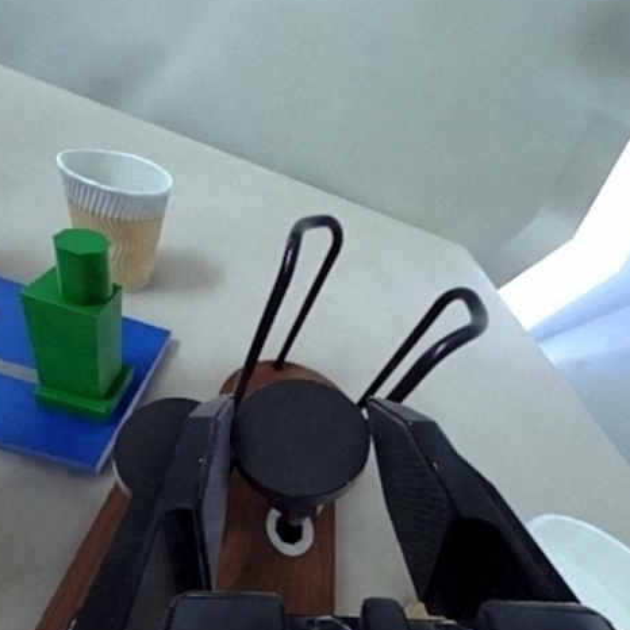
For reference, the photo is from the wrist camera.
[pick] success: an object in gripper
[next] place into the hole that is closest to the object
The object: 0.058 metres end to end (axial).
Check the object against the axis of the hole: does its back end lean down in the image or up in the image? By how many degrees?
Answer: 2° up
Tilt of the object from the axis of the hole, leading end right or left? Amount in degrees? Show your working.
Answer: Leading end at (294, 516)
50 mm back along its center line: (298, 443)
If it were straight, that would be at (353, 453)
The difference has a component of 50.7 px left
At about 3.08 px/mm, that's 50.7 / 3.08 = 16.5 mm
Its back end leans asin(16.5 / 50) = 19° that way, so its leading end points right
So: 19° right
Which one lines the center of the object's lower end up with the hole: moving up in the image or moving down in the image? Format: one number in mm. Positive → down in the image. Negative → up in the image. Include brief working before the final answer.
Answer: Leading end at (294, 516), hole at (290, 527)
Gap along the axis ≈ 6.8 mm
Pushed straight in, it lands at (289, 522)
Its miss has a component of 4.7 px up in the image
Scale that way ≈ 2.61 px/mm
Offset = 4.7 / 2.61 = 1.8 mm
So: 1.8
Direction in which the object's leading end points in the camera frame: [0.04, 0.77, 0.64]
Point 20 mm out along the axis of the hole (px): (308, 508)
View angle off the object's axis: 23°
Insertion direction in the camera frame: [-0.29, 0.71, 0.65]
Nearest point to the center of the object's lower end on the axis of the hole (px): (296, 521)
